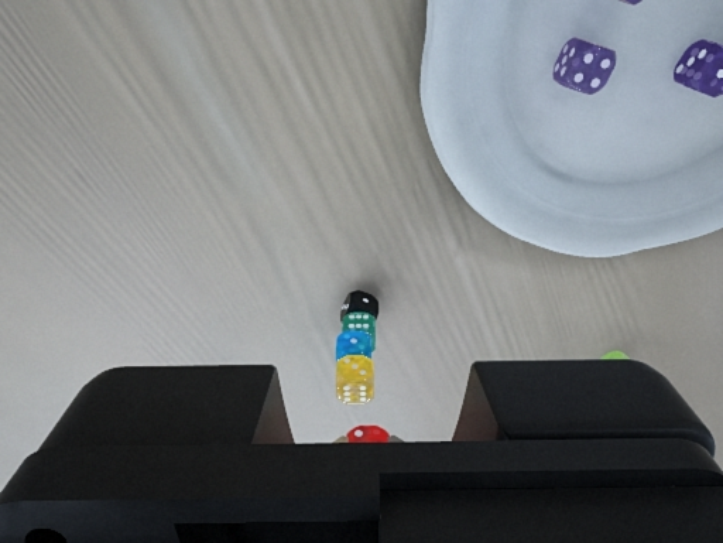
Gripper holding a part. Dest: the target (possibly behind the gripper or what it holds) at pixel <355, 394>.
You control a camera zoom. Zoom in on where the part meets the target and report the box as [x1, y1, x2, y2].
[270, 370, 420, 520]
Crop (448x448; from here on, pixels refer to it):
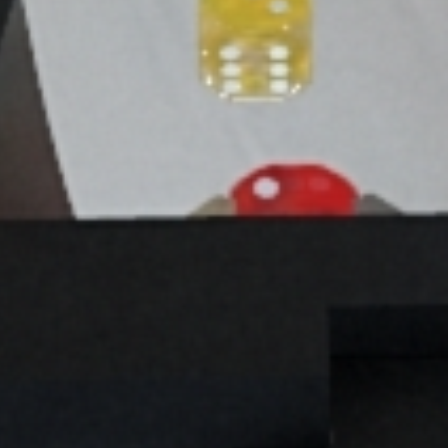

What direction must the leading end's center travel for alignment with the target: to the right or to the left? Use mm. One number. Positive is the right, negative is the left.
-4.4

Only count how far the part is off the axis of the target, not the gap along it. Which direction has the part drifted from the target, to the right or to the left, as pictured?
It has drifted to the right.

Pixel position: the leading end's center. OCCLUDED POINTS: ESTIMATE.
[293, 202]

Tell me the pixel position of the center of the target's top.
[255, 70]

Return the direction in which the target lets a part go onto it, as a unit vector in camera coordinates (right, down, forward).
[0.00, -0.56, 0.83]

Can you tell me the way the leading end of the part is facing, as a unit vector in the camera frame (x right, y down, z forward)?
[-0.01, -0.50, 0.86]

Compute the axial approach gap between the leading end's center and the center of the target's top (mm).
19.2 mm

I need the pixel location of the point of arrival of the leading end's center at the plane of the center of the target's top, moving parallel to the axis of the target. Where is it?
[291, 68]
